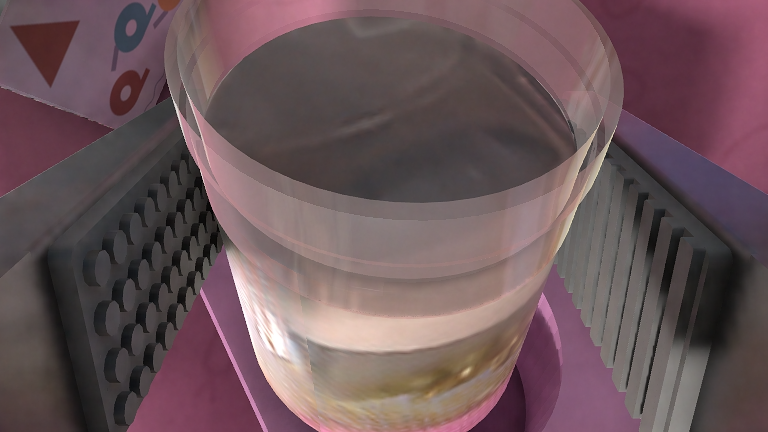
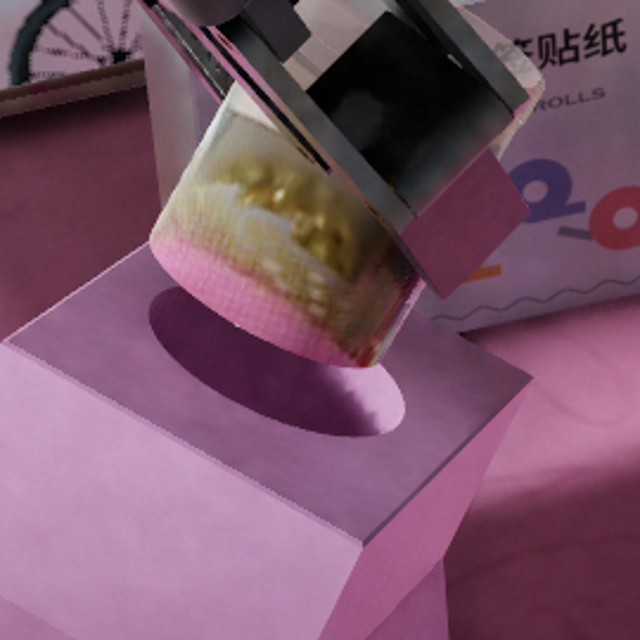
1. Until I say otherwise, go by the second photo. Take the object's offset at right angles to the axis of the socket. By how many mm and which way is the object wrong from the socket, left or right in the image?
7.1 mm left

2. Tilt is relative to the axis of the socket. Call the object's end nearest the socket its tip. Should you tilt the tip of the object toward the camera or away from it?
away

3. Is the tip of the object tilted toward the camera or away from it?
toward

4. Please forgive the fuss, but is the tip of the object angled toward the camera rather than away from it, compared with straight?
Yes

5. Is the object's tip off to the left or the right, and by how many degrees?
The left, 4°

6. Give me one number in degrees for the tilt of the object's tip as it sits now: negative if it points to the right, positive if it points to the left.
+4°

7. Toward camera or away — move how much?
6.5 mm toward the camera.
